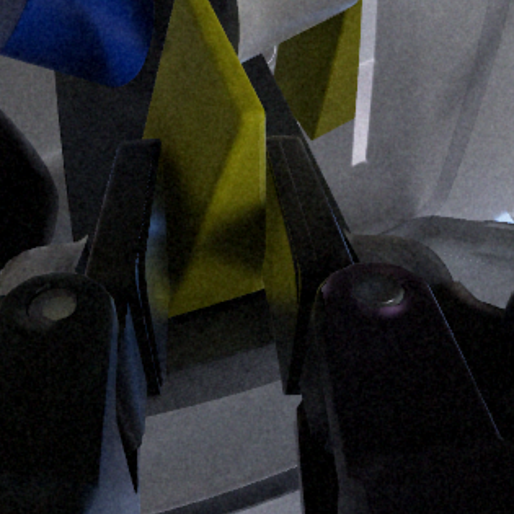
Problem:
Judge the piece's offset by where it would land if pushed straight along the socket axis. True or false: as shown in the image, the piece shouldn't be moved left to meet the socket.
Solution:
True
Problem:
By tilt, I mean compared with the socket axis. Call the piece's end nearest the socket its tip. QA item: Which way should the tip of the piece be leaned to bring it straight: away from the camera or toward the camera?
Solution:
The tip should be leaned 2° away from the camera.
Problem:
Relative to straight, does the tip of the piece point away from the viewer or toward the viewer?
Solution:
toward
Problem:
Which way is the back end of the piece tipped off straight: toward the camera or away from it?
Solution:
The back end is tipped away from the camera.
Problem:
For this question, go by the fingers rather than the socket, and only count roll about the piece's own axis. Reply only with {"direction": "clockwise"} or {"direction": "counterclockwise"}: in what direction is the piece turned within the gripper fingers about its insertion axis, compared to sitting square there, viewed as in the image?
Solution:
{"direction": "counterclockwise"}
